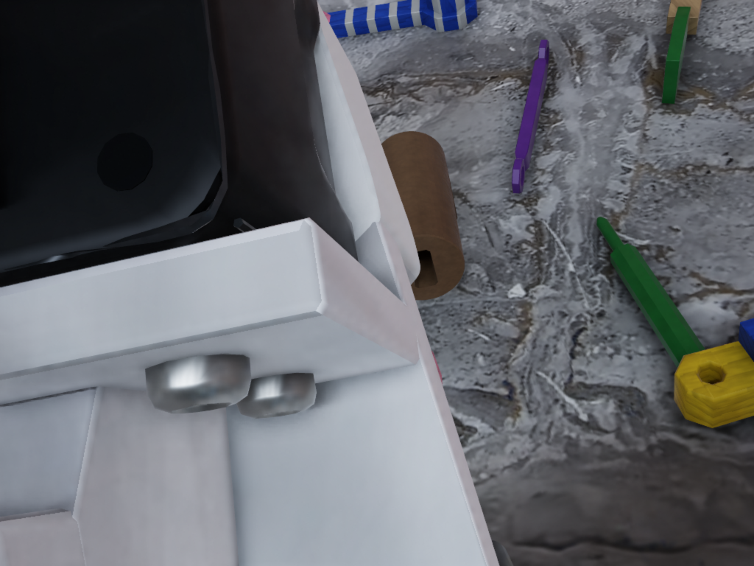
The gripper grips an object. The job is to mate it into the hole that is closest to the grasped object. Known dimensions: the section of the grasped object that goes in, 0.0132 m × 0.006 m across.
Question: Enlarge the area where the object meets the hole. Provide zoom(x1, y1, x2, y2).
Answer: zoom(330, 190, 520, 380)
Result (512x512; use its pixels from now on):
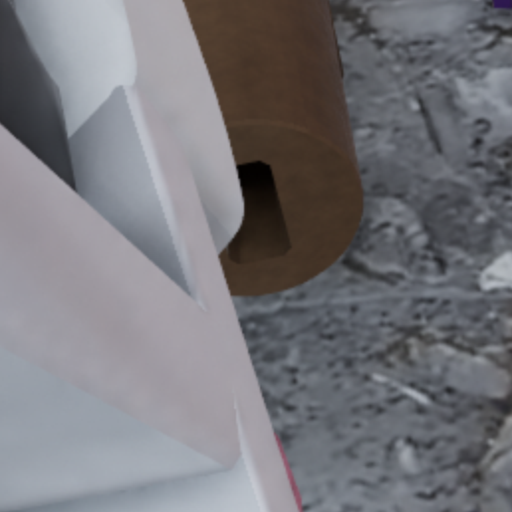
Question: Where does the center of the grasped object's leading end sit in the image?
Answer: [261, 469]
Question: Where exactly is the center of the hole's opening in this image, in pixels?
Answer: [249, 213]
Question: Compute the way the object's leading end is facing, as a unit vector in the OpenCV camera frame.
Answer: [0.03, -0.50, 0.87]
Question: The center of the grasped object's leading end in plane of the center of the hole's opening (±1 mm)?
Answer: No
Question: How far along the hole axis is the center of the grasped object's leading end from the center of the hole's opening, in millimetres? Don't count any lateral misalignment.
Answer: 31.9 mm
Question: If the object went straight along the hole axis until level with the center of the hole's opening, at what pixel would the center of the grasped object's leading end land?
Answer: [237, 261]
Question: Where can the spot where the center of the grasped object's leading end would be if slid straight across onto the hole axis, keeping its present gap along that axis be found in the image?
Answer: [274, 420]
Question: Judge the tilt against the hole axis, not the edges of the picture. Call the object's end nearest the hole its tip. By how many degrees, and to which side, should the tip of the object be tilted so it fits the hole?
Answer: 2° to the left
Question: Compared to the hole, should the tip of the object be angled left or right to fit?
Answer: Left.
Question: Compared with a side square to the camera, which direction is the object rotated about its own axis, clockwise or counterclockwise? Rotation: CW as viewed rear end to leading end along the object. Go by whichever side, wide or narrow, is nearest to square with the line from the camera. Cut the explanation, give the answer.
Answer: Counterclockwise
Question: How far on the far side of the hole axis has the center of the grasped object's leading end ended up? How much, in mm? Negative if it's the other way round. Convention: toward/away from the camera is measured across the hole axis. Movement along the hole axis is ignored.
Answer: 7.0
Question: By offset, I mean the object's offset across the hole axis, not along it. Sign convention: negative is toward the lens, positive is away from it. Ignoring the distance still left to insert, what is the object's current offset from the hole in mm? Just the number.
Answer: 7.0
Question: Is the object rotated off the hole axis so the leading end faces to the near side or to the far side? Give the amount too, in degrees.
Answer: 12° to the far side
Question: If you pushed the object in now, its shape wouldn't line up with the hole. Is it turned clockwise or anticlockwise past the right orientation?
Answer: It's turned anticlockwise past it.
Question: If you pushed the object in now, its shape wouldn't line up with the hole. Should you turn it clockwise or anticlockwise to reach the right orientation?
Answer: Turn it clockwise.
